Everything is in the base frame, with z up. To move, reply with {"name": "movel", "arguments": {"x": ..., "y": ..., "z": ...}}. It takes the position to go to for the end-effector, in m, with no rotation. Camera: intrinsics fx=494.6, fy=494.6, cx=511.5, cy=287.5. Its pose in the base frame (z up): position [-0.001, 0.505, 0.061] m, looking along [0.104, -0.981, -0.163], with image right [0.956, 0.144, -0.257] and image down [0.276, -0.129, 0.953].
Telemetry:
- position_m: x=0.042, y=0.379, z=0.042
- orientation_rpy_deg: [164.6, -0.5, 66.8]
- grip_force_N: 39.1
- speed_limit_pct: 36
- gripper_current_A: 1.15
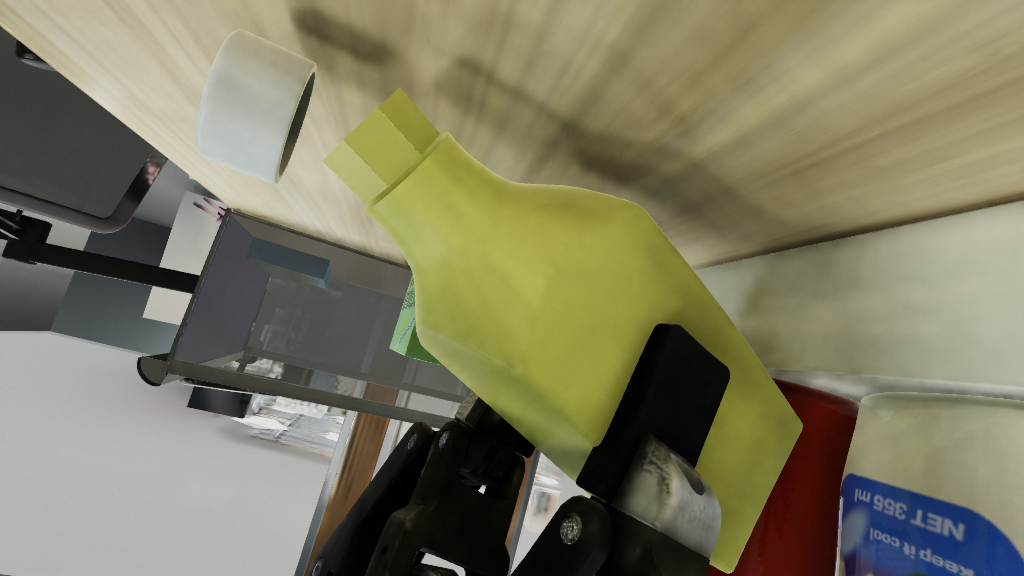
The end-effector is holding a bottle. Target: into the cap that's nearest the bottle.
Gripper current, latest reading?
1.15 A
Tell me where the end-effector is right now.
x=0.042, y=0.379, z=0.042
